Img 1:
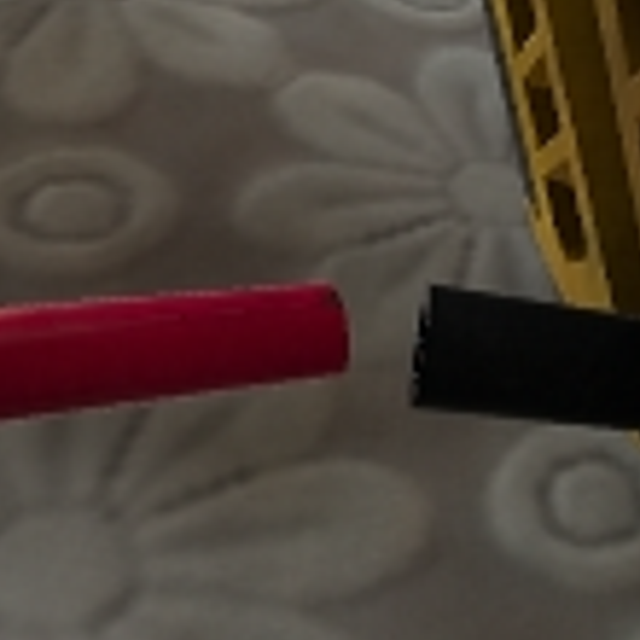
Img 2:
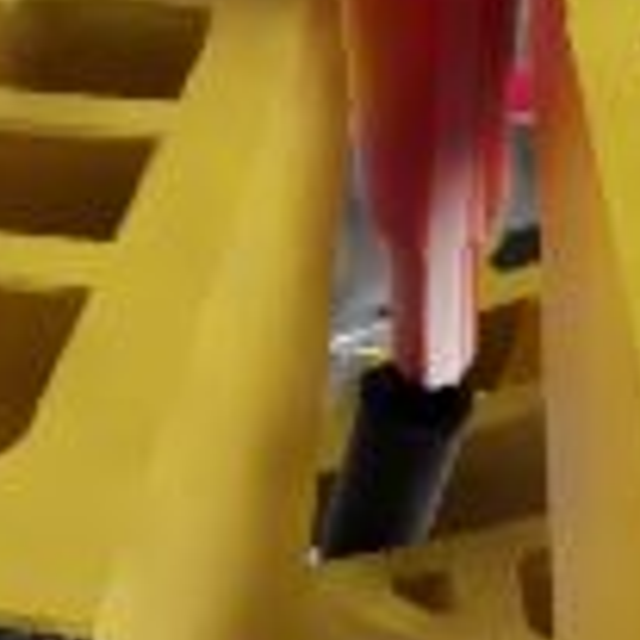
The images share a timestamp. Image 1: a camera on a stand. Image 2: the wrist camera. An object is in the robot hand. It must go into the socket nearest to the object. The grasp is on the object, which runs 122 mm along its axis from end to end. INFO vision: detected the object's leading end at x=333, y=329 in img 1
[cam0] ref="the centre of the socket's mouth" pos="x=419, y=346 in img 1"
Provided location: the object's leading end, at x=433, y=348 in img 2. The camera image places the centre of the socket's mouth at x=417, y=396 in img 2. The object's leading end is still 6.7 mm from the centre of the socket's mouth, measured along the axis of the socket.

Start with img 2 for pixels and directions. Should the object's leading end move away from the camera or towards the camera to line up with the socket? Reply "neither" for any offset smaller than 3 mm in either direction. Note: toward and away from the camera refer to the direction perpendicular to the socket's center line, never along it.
neither

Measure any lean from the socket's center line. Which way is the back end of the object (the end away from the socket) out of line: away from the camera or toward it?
Toward it

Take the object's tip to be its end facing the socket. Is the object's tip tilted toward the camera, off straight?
No.

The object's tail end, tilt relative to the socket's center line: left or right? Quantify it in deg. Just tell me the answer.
left, 6°

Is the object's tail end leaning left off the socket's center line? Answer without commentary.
yes
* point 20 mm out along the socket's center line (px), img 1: x=146, y=311
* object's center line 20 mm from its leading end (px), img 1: x=35, y=362
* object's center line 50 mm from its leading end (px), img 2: x=429, y=89
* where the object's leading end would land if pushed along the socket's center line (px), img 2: x=420, y=391
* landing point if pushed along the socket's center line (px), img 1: x=419, y=340
